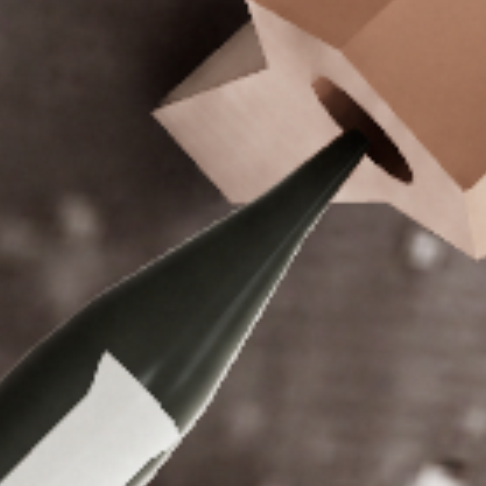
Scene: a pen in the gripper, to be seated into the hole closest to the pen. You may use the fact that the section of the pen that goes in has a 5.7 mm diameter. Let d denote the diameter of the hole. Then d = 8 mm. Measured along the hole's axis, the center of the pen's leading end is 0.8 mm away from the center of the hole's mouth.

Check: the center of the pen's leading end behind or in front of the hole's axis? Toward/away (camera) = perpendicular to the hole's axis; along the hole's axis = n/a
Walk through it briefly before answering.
Leading end at [360, 137], hole at [361, 129]
Gap along the axis ≈ 0.8 mm
Pushed straight in, it lands at [370, 127]
Its miss has a component of 7.8 px toward the viewer
Scale that way ≈ 3.99 px/mm
Offset = 7.8 / 3.99 = 2.0 mm
Answer: In front
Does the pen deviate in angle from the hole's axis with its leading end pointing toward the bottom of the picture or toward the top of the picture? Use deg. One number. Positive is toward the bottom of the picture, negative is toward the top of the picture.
-2
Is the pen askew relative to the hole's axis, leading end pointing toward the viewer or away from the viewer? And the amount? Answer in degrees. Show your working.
If it were straight, the pen would be seen about 78° from end-on
It's seen about 73° from end-on
Its back end leans 78 - 73 = 5° toward the viewer, so its leading end points away from the viewer
Answer: 5° away
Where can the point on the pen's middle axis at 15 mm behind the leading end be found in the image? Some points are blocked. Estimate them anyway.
[162, 339]
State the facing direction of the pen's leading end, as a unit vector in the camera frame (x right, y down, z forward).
[0.67, -0.64, 0.37]
